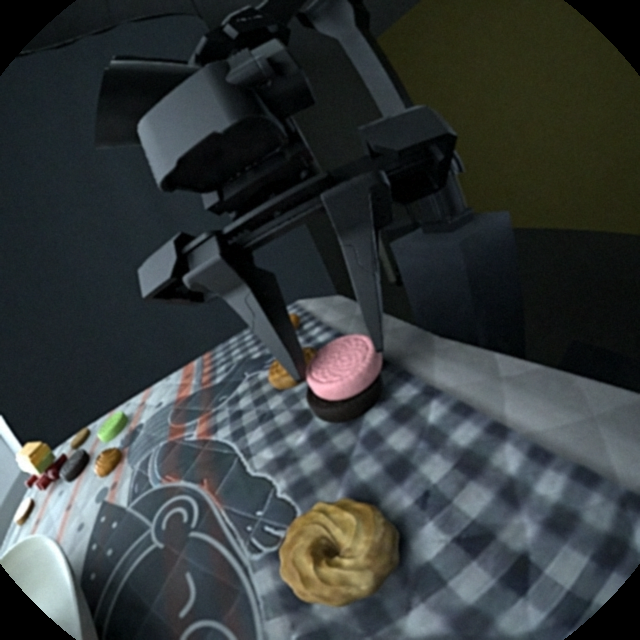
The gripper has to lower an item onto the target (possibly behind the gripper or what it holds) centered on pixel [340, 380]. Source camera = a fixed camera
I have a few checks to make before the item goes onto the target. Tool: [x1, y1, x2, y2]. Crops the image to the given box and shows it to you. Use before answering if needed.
[290, 290, 440, 440]
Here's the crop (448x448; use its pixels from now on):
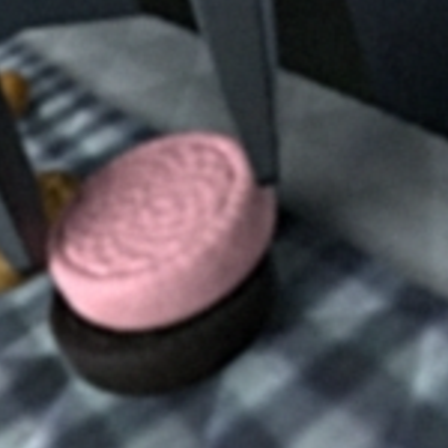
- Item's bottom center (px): (170, 244)
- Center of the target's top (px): (150, 271)
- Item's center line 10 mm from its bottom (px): (146, 202)
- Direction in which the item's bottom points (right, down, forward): [0.46, 0.79, 0.41]
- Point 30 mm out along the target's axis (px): (80, 129)
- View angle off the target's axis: 56 deg
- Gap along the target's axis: 2.2 mm
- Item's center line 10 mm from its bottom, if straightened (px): (149, 199)
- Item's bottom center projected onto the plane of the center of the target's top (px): (174, 253)
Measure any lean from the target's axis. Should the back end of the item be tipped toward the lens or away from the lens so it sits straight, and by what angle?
Away from the lens, 3°
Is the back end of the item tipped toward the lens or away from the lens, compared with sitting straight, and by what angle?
Toward the lens, 3°
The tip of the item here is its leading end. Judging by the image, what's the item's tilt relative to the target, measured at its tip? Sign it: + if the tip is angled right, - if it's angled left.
4°
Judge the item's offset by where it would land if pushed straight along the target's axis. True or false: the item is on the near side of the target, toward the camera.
False
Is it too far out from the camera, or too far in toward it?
Too far out from the camera, 1.7 mm.
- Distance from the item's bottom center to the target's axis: 5.4 mm
